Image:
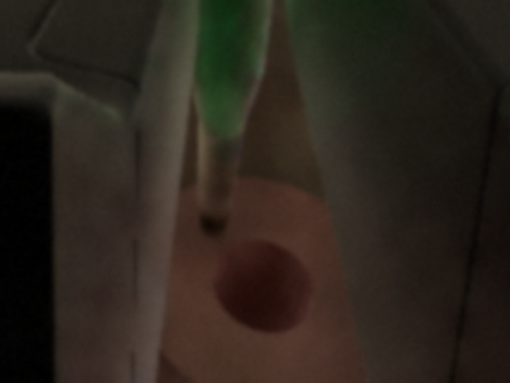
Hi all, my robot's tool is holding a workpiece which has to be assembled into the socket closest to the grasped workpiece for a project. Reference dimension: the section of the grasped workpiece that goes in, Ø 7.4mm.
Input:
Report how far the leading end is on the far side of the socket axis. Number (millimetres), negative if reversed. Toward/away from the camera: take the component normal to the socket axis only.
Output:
3.7
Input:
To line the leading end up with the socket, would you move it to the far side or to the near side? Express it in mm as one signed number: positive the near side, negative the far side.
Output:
3.7
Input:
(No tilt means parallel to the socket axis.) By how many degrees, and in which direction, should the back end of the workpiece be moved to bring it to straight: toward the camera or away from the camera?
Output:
2°, away from the camera
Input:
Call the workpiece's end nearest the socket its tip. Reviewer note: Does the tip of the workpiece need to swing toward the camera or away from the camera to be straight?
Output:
The tip needs to swing 2° toward the camera.
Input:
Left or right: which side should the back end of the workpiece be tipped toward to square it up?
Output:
Right
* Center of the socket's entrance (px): [263, 284]
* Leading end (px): [213, 225]
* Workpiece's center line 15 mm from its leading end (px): [221, 120]
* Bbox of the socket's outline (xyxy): [211, 240, 314, 332]
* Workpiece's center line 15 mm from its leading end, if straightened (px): [240, 121]
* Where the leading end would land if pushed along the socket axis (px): [211, 233]
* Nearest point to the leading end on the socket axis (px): [265, 276]
